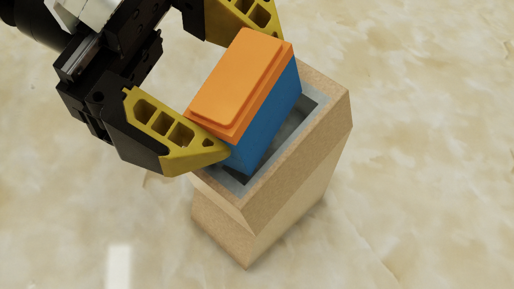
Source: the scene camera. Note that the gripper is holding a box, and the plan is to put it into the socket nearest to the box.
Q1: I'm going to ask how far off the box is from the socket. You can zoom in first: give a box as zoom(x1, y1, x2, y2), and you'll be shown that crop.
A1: zoom(130, 50, 350, 270)
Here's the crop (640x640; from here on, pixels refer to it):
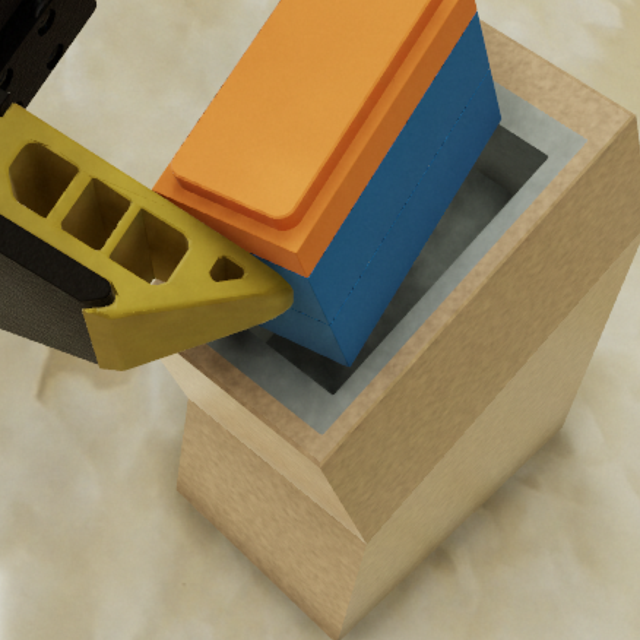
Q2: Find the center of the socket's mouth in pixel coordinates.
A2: (379, 228)
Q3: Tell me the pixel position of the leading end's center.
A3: (362, 212)
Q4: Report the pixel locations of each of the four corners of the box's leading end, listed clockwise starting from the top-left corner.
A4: (374, 69), (502, 118), (349, 368), (219, 307)
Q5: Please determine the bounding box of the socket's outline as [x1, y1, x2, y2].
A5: [209, 74, 549, 395]
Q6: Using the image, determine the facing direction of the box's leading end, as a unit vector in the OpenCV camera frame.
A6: [0.19, 0.46, 0.87]
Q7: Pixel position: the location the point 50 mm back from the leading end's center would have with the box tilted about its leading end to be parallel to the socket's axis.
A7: (307, 79)
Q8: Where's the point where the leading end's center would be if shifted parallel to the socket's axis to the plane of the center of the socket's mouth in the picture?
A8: (366, 222)
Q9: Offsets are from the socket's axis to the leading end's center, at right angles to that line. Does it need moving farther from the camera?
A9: No.
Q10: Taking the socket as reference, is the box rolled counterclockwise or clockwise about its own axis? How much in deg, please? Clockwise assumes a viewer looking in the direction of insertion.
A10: counterclockwise, 12°
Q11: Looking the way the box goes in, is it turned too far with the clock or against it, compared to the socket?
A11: Against it
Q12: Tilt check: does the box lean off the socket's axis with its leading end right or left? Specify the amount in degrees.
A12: left, 1°
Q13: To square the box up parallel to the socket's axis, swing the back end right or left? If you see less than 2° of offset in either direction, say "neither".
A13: neither
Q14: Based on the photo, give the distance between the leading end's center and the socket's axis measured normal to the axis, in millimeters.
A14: 3.1 mm
